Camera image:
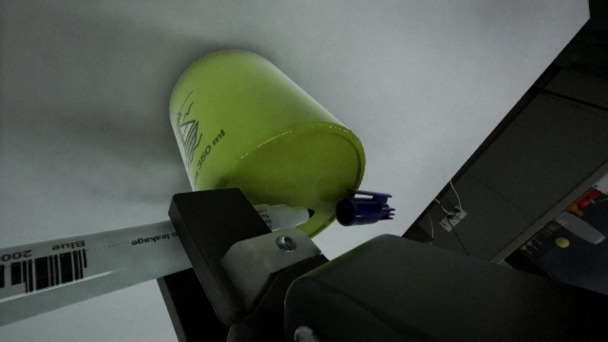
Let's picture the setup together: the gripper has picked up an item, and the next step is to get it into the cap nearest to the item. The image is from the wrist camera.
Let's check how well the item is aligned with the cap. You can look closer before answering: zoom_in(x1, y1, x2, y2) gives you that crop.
zoom_in(250, 150, 370, 270)
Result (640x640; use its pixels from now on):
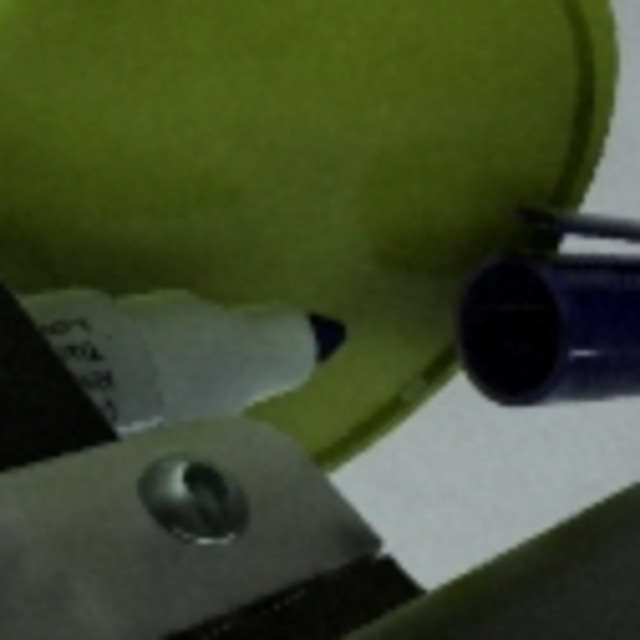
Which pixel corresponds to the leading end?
(341, 331)
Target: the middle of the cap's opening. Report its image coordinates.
(508, 328)
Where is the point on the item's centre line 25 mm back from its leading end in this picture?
(127, 382)
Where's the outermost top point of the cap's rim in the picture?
(505, 261)
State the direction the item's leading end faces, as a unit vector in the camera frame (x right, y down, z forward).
[0.67, -0.03, 0.74]
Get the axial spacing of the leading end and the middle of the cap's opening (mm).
23.0 mm
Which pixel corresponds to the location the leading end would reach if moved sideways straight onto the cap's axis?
(339, 332)
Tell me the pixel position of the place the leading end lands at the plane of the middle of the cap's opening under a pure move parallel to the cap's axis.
(511, 327)
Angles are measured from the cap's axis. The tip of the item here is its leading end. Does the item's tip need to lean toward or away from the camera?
It needs to lean toward the camera.
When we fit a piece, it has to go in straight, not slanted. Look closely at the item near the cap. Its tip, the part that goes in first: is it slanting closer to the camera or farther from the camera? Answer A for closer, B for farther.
B
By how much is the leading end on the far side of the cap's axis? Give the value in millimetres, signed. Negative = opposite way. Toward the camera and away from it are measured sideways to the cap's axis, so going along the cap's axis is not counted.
-0.3
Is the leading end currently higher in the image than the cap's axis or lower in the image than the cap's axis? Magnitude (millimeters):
0.0 mm
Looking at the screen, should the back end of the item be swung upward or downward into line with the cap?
upward
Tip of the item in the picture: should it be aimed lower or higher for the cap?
lower
